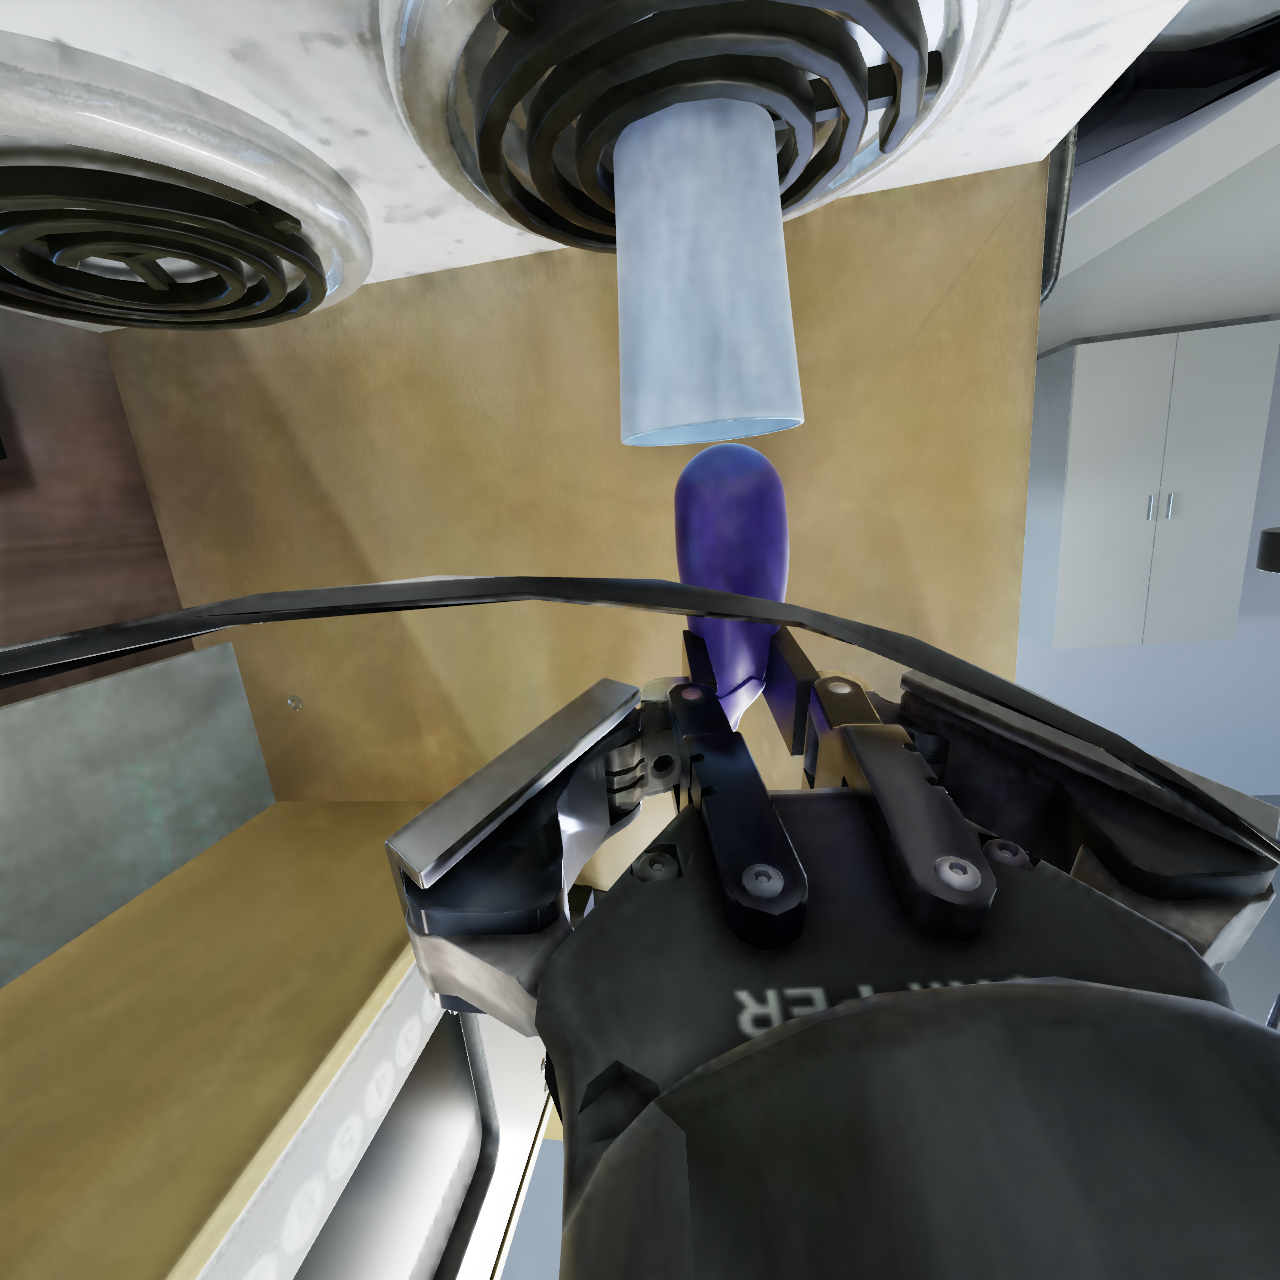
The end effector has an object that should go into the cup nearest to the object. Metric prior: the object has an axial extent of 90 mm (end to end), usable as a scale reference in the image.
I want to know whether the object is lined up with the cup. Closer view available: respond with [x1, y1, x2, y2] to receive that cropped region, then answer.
[460, 360, 970, 870]
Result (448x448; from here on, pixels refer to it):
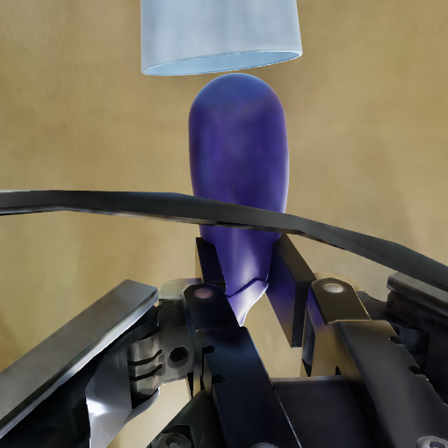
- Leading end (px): (232, 73)
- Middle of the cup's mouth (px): (220, 64)
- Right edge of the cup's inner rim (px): (298, 55)
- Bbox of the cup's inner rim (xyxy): [145, 51, 299, 75]
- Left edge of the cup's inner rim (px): (145, 73)
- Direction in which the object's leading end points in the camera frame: [-0.10, -0.95, -0.31]
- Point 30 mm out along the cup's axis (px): (226, 163)
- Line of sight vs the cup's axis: 84 degrees
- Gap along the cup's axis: 0.0029 m
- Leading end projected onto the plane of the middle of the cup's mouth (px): (231, 63)
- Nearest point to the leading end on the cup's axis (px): (220, 74)
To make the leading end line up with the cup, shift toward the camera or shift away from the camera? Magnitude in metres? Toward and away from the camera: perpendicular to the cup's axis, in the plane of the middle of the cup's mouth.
Can't tell exactly from this view: probably between 0.0040 m toward and 0.0090 m away. A closer look or another angle would help.
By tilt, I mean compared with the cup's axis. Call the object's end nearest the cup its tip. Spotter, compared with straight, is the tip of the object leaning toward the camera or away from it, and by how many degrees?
Toward the camera, 4°
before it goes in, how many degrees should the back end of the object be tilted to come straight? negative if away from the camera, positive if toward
+4°
